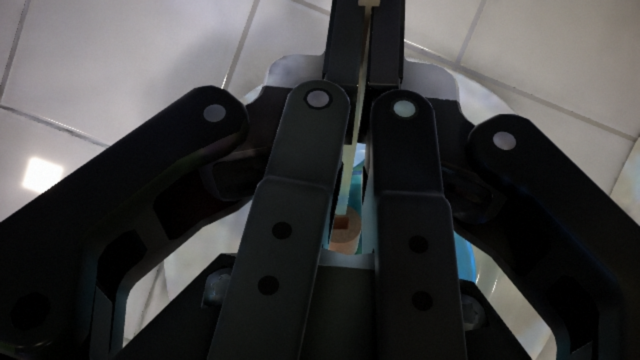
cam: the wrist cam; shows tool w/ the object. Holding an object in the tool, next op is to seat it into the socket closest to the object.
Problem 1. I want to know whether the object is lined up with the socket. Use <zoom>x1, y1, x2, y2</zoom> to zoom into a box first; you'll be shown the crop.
<zoom>280, 150, 380, 250</zoom>
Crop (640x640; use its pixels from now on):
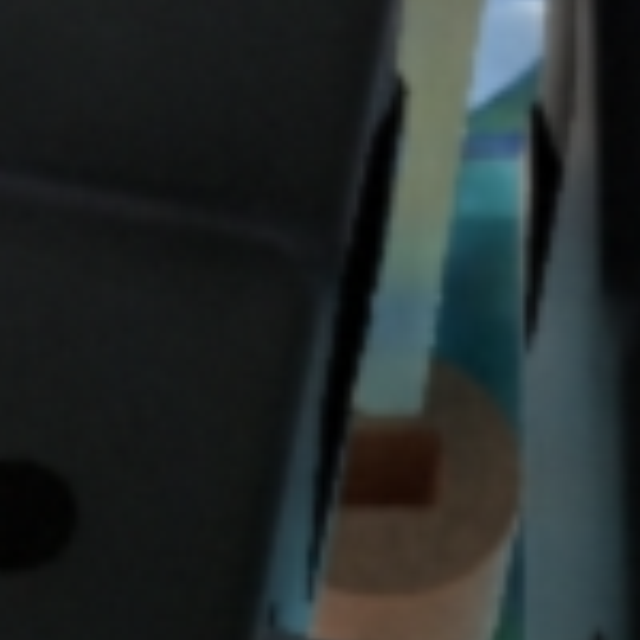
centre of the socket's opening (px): (380, 468)
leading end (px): (389, 406)
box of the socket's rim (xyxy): [314, 430, 447, 508]
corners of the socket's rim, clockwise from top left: (314, 430), (443, 430), (447, 508), (316, 508)
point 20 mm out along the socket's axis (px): (397, 335)
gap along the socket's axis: 6.1 mm
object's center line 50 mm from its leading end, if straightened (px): (438, 12)
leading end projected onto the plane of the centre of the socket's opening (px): (384, 445)

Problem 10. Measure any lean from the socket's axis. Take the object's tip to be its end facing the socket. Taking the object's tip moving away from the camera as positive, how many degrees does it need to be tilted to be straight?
-9°

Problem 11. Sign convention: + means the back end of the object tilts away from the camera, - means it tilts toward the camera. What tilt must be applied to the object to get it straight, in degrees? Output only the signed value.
+9

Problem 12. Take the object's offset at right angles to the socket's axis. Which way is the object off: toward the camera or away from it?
Away from the camera, 1.9 mm.

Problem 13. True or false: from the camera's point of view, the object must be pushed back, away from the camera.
False
